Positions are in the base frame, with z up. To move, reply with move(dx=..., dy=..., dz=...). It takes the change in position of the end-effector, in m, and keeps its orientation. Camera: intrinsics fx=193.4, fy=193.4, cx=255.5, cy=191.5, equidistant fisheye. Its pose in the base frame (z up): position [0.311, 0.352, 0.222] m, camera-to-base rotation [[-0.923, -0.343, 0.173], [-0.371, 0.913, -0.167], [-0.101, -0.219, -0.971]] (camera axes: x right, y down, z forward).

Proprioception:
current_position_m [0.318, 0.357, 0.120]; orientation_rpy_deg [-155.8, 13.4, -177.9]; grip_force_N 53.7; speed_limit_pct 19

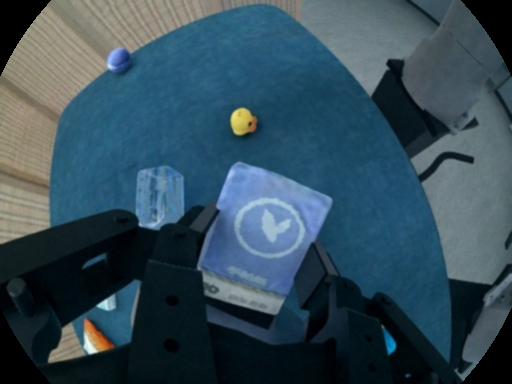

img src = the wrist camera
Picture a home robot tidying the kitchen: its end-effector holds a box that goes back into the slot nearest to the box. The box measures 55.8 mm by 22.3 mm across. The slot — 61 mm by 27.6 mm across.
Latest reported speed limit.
19%
